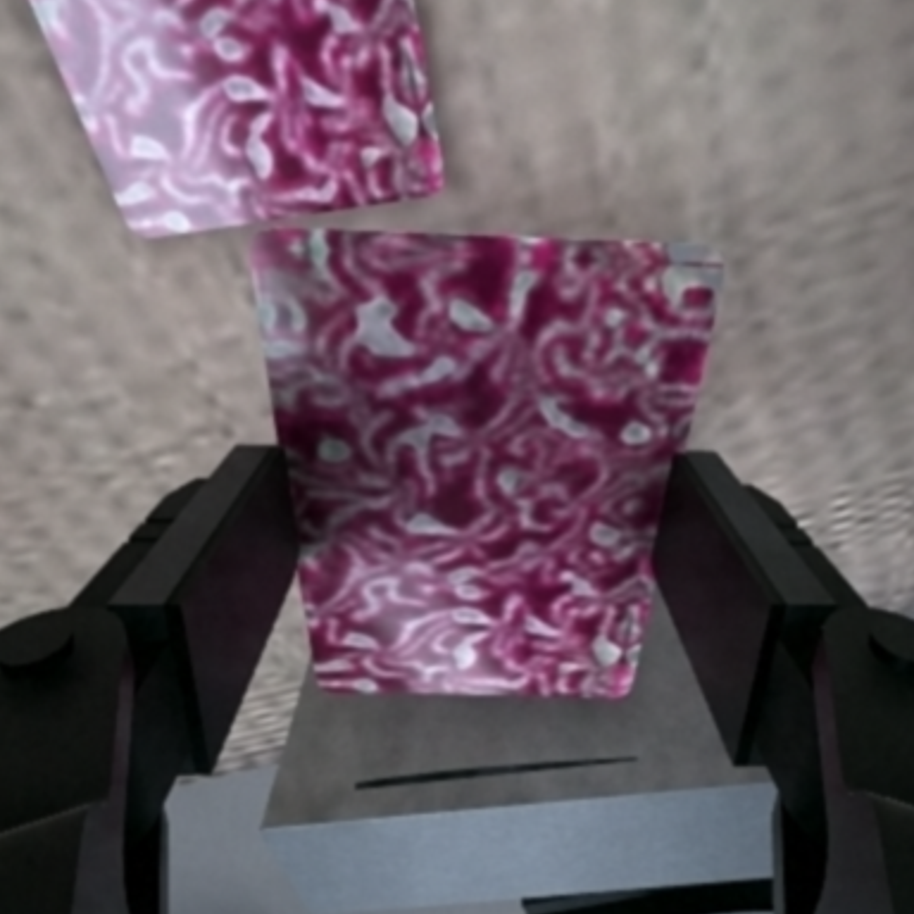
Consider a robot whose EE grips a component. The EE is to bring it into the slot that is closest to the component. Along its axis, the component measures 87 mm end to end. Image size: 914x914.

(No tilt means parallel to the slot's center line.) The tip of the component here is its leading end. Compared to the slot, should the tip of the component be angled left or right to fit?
Right.
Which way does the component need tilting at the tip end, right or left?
Right
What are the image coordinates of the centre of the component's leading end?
x=474, y=694
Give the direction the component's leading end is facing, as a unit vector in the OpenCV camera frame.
[-0.05, 0.87, 0.50]
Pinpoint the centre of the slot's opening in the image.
x=494, y=770
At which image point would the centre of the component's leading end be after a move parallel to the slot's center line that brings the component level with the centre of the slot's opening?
x=494, y=769
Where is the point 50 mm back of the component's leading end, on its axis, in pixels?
x=482, y=483
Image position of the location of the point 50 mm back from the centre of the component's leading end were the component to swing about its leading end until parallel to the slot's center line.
x=420, y=486
